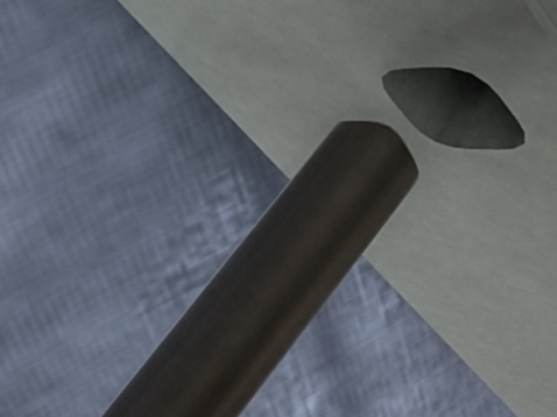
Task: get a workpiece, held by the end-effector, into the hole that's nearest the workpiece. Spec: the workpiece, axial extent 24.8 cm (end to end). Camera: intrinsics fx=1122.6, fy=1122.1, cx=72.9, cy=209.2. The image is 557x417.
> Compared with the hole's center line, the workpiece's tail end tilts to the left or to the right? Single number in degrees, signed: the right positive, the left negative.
-8
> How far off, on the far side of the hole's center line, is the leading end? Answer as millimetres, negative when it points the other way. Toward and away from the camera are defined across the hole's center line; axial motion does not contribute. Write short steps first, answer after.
Leading end at (381, 145), hole at (451, 109)
Gap along the axis ≈ 5.4 mm
Pushed straight in, it lands at (412, 88)
Its miss has a component of 2.1 px nearer to the camera
Scale that way ≈ 6.69 px/mm
Offset = 2.1 / 6.69 = 0.3 mm
Answer: -0.3
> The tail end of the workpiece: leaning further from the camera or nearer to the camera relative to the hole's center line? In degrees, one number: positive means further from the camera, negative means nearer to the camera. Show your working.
If it were straight, the workpiece would be seen about 63° from end-on
It's seen about 59° from end-on
Its tail end leans 63 - 59 = 4° nearer to the camera, so its leading end points further from the camera
Answer: -4
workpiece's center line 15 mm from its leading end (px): (266, 292)
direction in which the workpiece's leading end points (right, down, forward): [0.63, -0.71, 0.32]
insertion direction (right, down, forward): [0.52, -0.81, 0.28]
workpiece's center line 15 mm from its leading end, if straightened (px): (288, 313)
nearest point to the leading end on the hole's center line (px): (421, 167)
